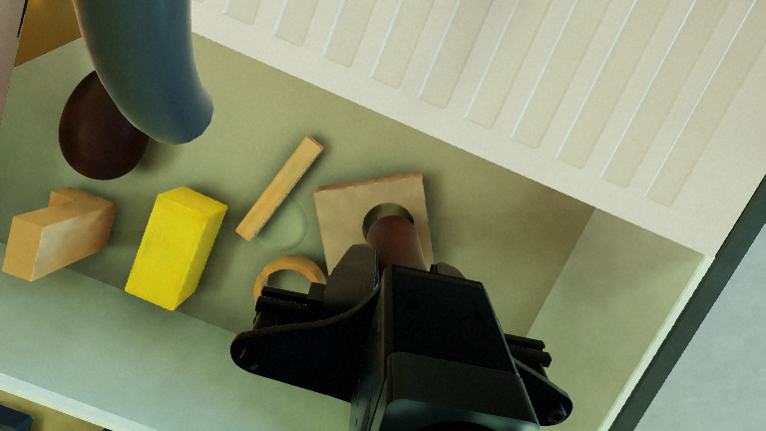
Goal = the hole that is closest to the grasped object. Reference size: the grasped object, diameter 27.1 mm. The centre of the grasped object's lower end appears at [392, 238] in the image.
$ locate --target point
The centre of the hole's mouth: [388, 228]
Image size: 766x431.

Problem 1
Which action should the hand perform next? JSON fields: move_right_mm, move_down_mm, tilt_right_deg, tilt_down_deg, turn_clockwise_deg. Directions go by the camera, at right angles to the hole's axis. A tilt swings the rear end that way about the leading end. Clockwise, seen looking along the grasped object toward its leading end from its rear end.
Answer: {"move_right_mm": -2.1, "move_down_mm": -4.4, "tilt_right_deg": -2, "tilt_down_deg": -5, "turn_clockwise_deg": 0}
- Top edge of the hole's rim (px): [388, 202]
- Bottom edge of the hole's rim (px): [388, 253]
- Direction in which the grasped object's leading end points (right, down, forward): [-0.02, -0.30, 0.95]
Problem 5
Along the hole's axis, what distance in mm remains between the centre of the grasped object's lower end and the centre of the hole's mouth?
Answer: Hard to tell when looking along the axis: about 0 to 12 mm. A look from the side would settle it.
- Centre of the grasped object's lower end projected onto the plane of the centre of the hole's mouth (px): [392, 236]
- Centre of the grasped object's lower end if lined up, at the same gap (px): [388, 230]
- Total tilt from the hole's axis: 5 deg
